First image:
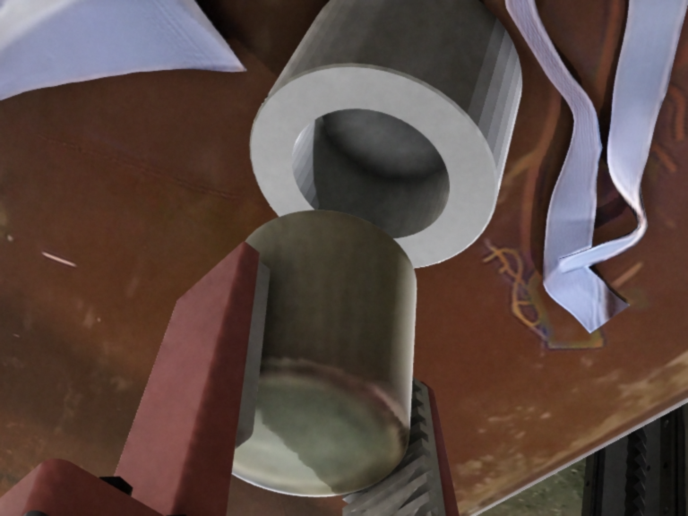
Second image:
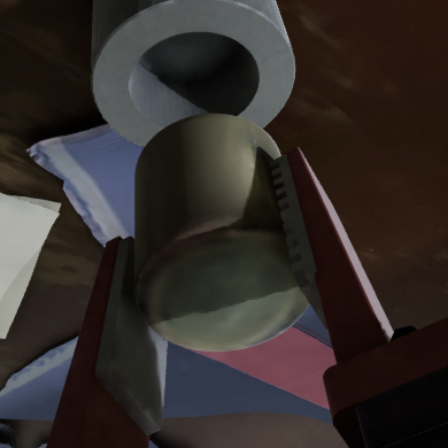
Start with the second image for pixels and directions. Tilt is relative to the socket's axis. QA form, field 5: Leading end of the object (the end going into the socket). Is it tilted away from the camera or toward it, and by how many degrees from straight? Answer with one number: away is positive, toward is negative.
11°
